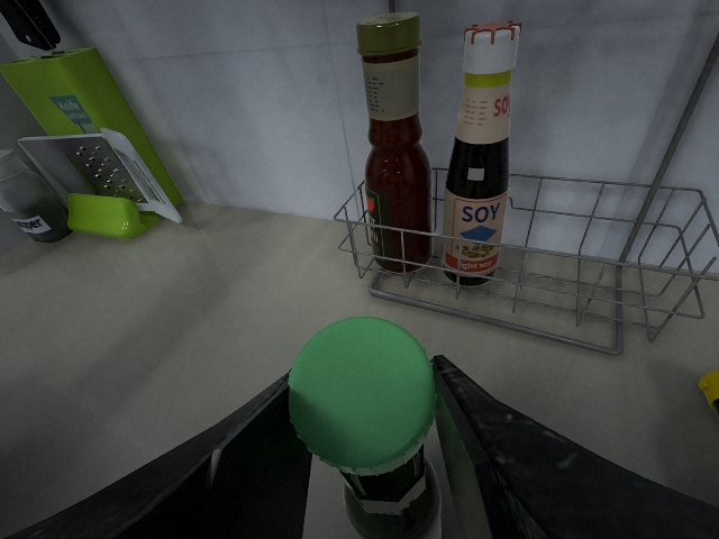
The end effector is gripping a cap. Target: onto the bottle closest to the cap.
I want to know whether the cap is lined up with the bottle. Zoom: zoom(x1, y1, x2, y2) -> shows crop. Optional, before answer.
zoom(240, 270, 490, 520)
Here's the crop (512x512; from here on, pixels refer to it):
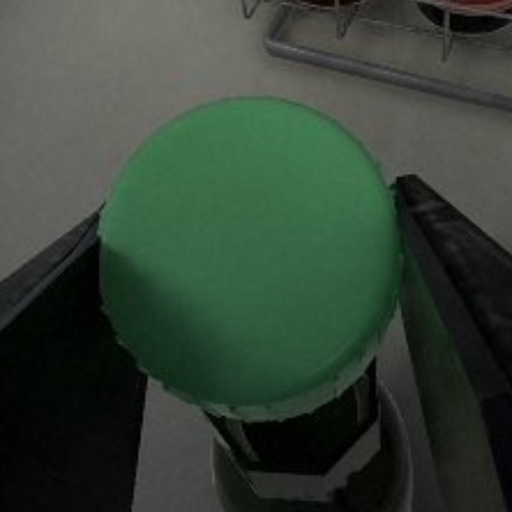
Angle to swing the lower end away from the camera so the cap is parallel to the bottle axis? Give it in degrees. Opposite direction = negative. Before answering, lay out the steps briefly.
If it were straight, the cap would be seen about 28° from end-on
It's seen about 15° from end-on
Its upper end leans 28 - 15 = 13° towards the camera, so its lower end points away from the camera
So: -13
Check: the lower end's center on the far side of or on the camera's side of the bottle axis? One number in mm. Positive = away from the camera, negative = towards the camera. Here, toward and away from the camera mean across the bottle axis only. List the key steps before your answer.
Lower end at (260, 268), bottle at (290, 374)
Gap along the axis ≈ 36.9 mm
Pushed straight on, it lands at (287, 374)
Its miss has a component of 1.0 px away from the camera
Scale that way ≈ 6.18 px/mm
Offset = 1.0 / 6.18 = 0.2 mm
So: 0.2
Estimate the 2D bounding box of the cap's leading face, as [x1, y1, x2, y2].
[127, 142, 397, 423]
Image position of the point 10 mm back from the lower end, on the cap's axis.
(251, 248)
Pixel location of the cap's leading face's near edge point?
(300, 418)
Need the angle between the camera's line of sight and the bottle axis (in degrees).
21
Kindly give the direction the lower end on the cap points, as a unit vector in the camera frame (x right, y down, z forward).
[0.13, 0.56, 0.82]
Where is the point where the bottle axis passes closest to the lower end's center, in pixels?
(263, 268)
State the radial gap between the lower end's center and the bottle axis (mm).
0.4
